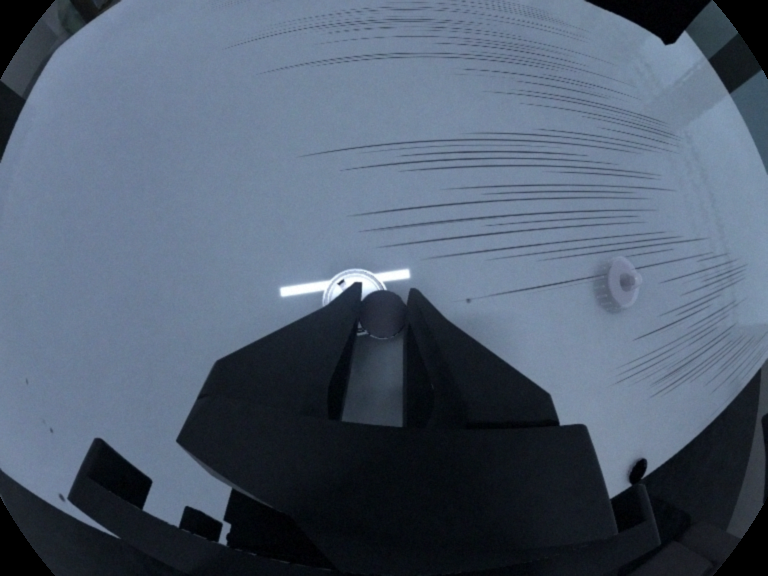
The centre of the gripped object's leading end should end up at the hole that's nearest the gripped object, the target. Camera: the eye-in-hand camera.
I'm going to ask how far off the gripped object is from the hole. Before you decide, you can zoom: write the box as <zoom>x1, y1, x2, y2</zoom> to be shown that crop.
<zoom>220, 220, 430, 430</zoom>
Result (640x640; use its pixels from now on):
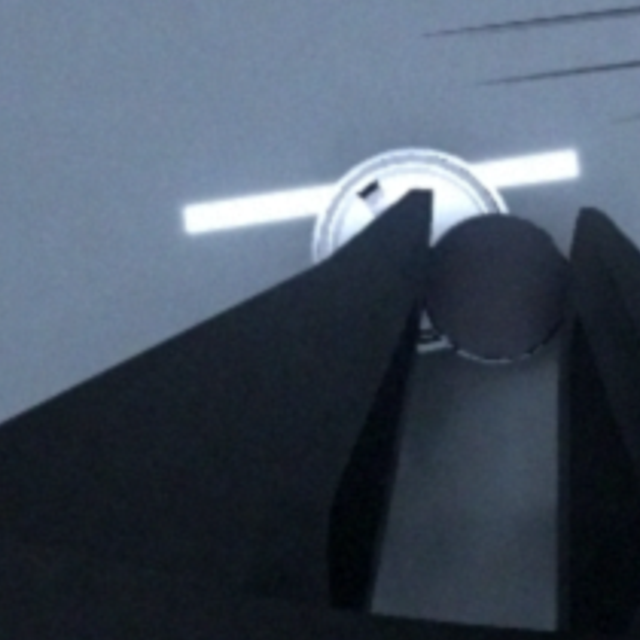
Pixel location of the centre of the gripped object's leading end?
(495, 289)
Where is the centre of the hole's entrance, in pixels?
(410, 245)
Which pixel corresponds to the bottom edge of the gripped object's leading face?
(496, 363)
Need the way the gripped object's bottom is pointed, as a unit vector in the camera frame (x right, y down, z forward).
[-0.06, 0.29, 0.96]
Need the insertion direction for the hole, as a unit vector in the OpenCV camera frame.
[-0.03, 0.12, 0.99]
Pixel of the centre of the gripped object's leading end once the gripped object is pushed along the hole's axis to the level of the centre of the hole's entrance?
(494, 290)
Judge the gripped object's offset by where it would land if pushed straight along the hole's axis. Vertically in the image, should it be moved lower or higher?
Higher
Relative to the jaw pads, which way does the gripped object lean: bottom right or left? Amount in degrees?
Can't tell exactly from this view: somewhere between 14° left and 16° right. I'd look again from closer, or from another side.
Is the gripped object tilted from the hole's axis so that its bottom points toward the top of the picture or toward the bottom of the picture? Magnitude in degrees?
Hard to tell from this view: probably between 1° up and 30° down. I'd look again from closer, or from another side.
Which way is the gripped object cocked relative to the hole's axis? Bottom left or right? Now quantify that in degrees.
Unclear from this view: probably between 23° left and 8° right. A closer look or another angle would help.
